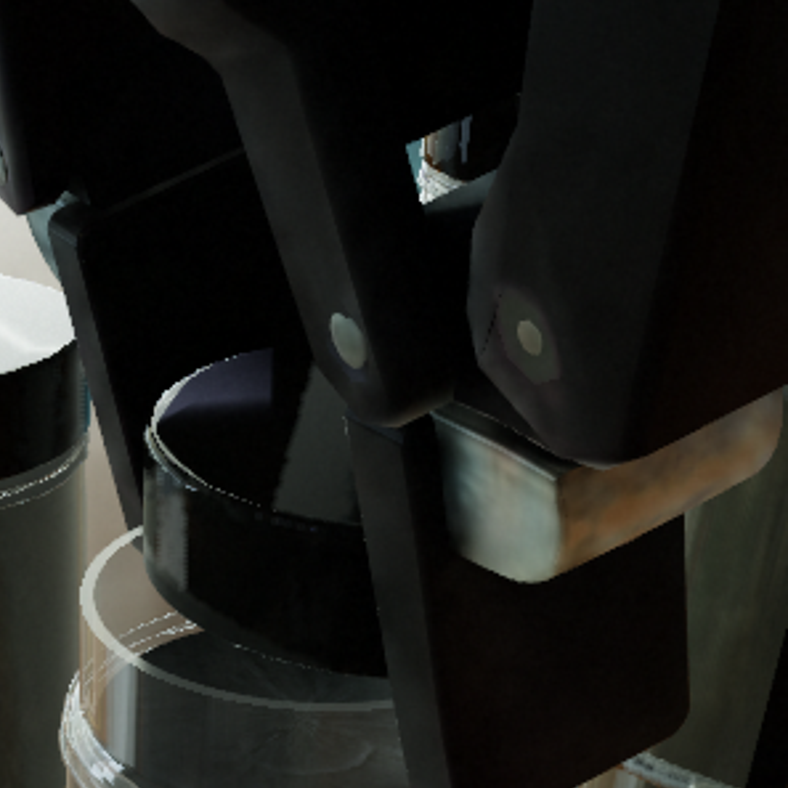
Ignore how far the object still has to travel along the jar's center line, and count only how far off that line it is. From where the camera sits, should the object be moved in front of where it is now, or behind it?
in front

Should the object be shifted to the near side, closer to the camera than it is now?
Yes

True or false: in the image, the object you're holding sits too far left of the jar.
False
